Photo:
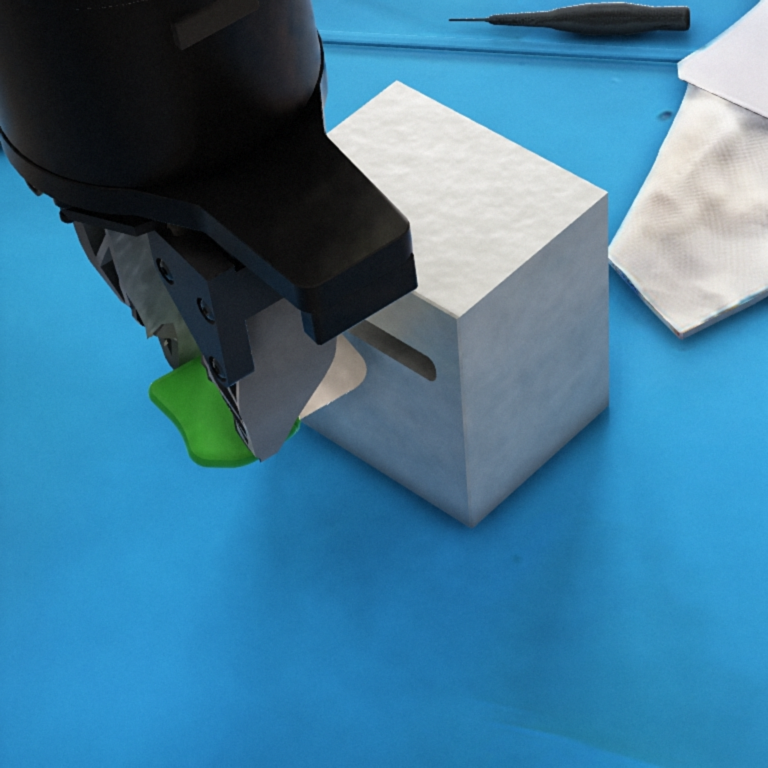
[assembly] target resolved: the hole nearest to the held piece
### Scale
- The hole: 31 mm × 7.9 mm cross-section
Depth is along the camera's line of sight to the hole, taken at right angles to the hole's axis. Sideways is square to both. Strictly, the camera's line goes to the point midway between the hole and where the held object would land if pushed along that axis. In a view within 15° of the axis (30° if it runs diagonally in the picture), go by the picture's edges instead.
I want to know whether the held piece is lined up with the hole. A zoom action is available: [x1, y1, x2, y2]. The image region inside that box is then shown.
[140, 220, 520, 600]
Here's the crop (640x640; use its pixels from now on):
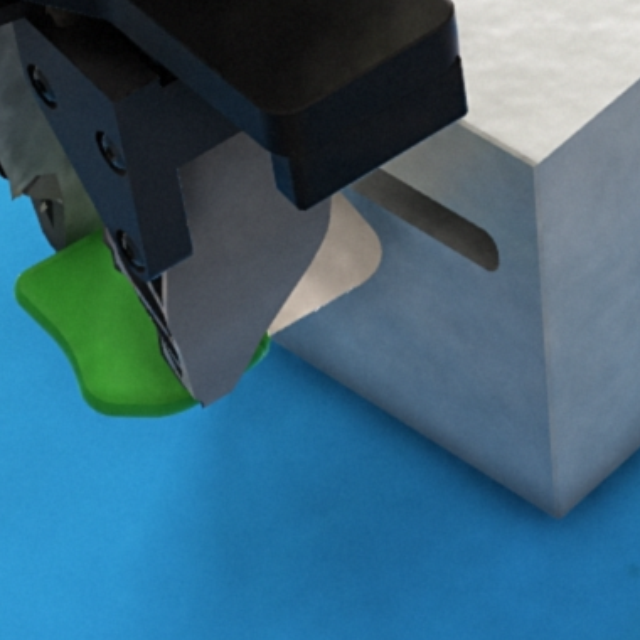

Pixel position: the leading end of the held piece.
(345, 197)

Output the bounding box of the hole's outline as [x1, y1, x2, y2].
[330, 138, 500, 278]

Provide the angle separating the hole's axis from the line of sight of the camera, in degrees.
60

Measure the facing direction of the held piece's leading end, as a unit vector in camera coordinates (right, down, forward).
[0.79, -0.48, 0.39]

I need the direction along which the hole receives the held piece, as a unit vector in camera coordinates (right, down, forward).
[0.67, -0.56, 0.48]

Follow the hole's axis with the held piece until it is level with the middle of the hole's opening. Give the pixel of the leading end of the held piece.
(356, 188)

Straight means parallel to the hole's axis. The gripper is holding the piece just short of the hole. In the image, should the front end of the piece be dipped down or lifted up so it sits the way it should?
up

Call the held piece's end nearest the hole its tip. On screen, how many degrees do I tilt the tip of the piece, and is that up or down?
8°, up

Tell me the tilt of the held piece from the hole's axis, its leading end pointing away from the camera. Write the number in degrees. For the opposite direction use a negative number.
-6

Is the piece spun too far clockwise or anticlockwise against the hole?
clockwise

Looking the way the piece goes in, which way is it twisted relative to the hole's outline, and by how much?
Clockwise, 16°

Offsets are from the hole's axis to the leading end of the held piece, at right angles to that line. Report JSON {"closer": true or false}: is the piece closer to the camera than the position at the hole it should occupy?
{"closer": false}

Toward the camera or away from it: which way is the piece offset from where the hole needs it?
Away

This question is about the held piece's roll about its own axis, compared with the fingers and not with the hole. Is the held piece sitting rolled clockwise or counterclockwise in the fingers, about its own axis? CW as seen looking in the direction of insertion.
Clockwise

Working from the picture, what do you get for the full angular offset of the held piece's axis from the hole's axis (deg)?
10

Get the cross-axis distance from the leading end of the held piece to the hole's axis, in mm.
11.7
